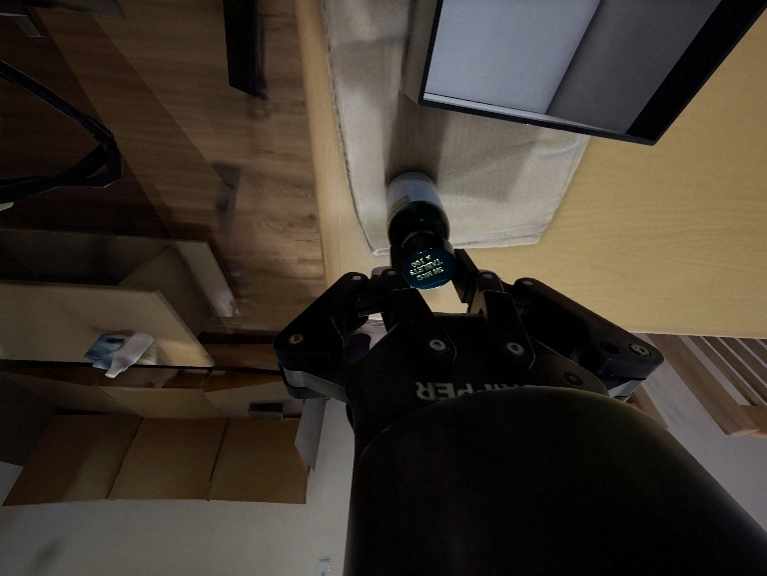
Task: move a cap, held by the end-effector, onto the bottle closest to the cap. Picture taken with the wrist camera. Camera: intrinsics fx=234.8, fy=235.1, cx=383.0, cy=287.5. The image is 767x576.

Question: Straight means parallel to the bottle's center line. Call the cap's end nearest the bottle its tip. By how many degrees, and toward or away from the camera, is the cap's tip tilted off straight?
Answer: 5 degrees, toward the camera.
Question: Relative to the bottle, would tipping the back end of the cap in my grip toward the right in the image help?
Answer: Yes
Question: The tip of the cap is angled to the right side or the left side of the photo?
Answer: It is angled to the right side.
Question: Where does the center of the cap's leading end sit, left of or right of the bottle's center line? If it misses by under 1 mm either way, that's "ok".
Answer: Right
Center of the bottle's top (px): [422, 252]
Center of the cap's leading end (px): [425, 257]
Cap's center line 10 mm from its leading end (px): [427, 267]
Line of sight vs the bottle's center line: 35°
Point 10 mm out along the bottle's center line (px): [424, 260]
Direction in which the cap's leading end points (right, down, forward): [0.03, -0.75, 0.66]
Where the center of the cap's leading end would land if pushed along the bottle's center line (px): [425, 255]
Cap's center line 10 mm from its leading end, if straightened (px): [427, 266]
